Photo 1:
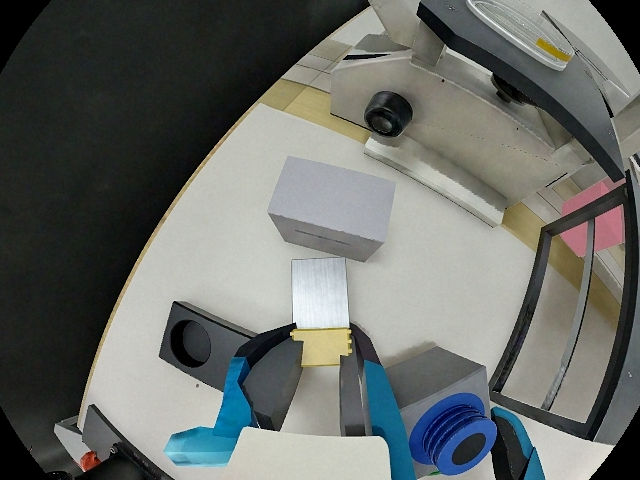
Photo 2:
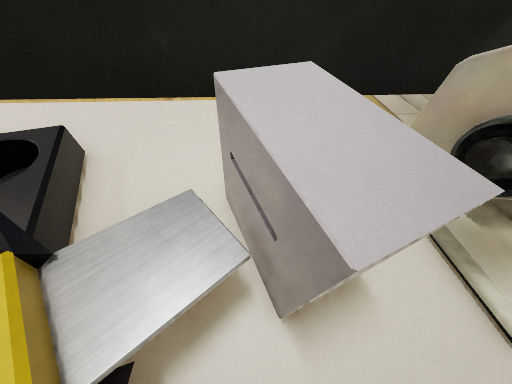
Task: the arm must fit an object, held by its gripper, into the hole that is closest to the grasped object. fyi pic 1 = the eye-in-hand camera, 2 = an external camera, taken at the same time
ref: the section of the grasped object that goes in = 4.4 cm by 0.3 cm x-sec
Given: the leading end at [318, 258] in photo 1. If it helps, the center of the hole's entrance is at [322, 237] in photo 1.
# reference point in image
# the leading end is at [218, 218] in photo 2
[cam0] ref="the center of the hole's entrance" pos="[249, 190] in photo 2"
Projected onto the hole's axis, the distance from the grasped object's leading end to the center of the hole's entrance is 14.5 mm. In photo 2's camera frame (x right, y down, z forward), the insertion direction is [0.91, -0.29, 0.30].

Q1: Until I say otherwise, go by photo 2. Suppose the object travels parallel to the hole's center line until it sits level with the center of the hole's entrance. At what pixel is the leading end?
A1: [249, 208]

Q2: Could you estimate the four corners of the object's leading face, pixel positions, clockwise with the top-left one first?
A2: [191, 188], [251, 252], [250, 256], [192, 192]

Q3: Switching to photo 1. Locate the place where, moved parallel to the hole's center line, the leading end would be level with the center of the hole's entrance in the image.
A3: [323, 241]

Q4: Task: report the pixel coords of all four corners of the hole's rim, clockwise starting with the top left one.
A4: [294, 229], [351, 244], [351, 245], [294, 231]

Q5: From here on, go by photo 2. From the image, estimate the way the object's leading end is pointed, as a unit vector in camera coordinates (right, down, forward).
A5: [0.73, -0.43, 0.53]

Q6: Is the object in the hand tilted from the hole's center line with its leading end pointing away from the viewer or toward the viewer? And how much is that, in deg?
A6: 14.9° away

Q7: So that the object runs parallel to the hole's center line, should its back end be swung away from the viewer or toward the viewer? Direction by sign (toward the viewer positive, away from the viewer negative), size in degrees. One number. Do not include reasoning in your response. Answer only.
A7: -14.9

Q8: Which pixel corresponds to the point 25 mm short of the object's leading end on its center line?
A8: [160, 253]

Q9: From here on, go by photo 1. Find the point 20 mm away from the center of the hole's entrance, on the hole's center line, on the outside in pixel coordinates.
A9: [315, 262]

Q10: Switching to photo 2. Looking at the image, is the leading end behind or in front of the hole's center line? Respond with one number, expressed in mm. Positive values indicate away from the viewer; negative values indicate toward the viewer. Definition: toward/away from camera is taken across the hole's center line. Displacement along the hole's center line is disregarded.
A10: 10

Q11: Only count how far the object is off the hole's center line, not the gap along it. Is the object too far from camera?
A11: Yes

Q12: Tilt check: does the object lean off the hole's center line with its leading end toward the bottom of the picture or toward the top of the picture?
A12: Up

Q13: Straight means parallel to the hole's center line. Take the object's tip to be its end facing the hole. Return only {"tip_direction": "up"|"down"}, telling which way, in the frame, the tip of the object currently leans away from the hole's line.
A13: {"tip_direction": "up"}

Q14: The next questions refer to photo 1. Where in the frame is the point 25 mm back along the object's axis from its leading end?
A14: [319, 288]

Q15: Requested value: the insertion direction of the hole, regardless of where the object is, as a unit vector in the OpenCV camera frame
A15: [0.26, -0.94, 0.24]

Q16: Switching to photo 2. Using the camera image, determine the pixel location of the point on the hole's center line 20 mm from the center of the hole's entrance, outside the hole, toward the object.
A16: [200, 206]
